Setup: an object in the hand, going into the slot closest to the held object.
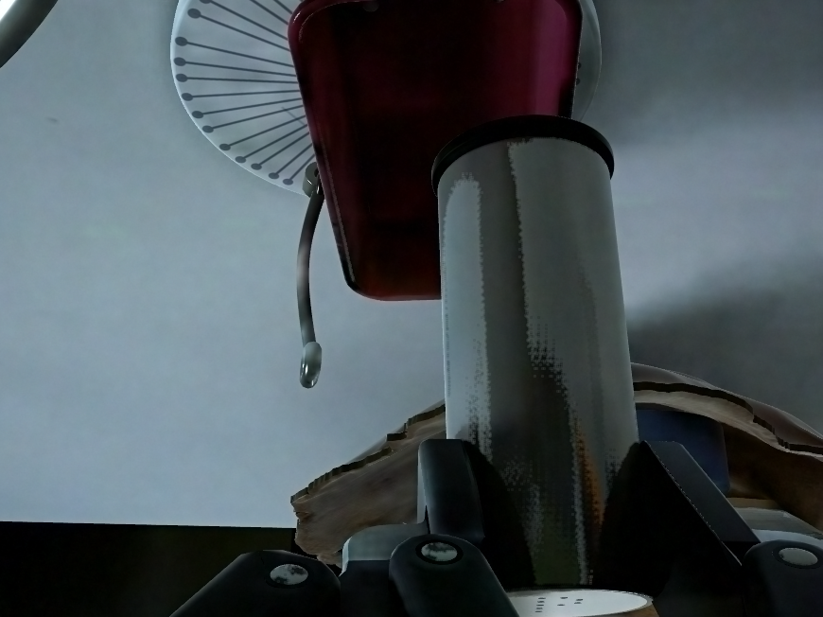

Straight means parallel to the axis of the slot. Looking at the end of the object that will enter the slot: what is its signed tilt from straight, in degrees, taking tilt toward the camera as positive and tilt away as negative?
4°

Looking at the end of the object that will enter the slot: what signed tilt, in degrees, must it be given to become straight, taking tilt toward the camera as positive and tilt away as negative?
-4°

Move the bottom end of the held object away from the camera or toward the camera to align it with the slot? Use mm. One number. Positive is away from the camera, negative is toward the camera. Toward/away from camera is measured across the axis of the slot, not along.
+11.3

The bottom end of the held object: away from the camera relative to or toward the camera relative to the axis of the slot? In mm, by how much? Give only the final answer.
Toward, 11.3 mm

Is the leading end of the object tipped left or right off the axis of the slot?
Left
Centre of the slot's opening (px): (442, 176)
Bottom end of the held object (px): (521, 166)
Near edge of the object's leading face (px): (524, 113)
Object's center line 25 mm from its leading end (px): (529, 284)
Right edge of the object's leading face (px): (612, 160)
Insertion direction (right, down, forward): [0.05, -0.90, 0.44]
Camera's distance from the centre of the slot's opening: 21.2 cm
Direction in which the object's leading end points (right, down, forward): [0.01, -0.93, 0.37]

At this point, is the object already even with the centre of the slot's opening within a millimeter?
No
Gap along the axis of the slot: 6.9 mm
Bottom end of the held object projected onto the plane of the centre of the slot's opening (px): (519, 137)
